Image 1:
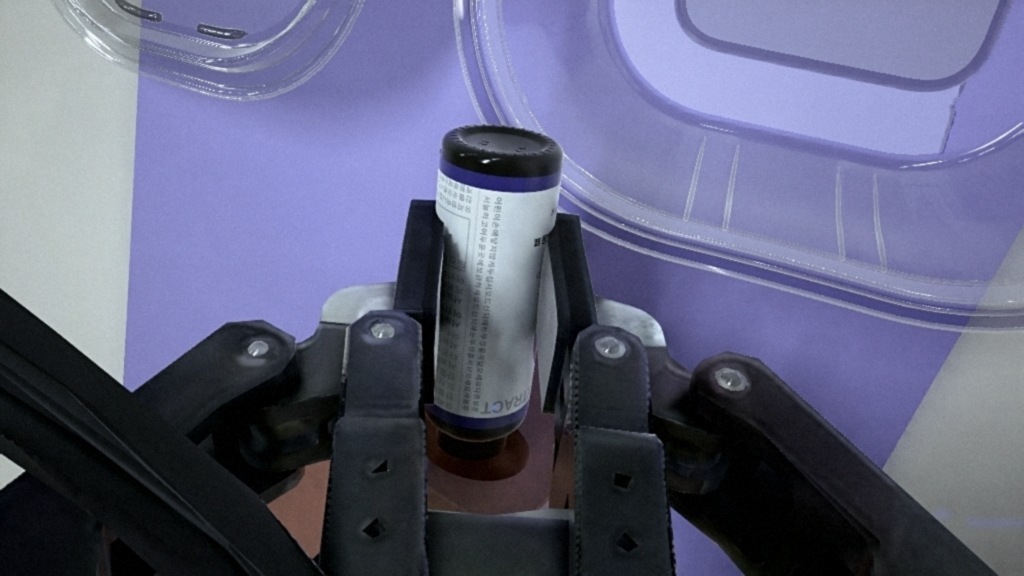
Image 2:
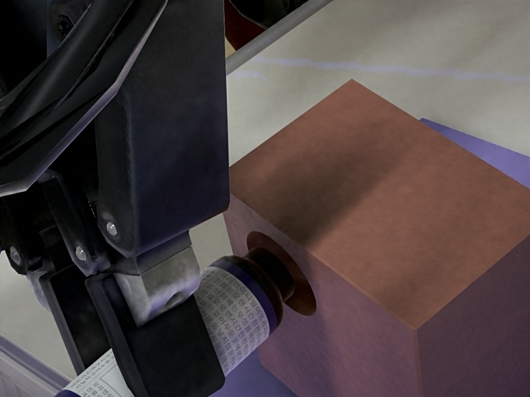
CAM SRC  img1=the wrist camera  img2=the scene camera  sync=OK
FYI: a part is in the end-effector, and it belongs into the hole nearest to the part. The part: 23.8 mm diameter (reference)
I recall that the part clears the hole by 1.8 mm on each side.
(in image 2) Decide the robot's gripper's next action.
Swing the part's back end 3° toward the top of the picture and 8° further from the camera, pivoting on its leading end. Shift the part 2 mm toward the bottom of the picture and 2 mm further from the camera. Then push it straight in.
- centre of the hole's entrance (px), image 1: (472, 440)
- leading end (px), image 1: (471, 438)
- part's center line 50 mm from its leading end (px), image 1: (493, 236)
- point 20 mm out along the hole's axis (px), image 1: (493, 369)
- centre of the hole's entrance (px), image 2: (281, 273)
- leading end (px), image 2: (271, 272)
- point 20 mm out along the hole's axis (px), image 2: (223, 318)
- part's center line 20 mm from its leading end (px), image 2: (219, 318)
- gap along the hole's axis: 2 mm
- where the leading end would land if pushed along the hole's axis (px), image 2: (278, 266)
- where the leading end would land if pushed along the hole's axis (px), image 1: (468, 446)
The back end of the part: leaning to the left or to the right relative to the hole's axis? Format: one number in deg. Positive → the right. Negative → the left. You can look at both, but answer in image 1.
-8
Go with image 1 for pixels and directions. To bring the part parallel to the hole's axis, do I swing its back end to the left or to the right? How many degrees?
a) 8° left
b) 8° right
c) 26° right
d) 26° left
b
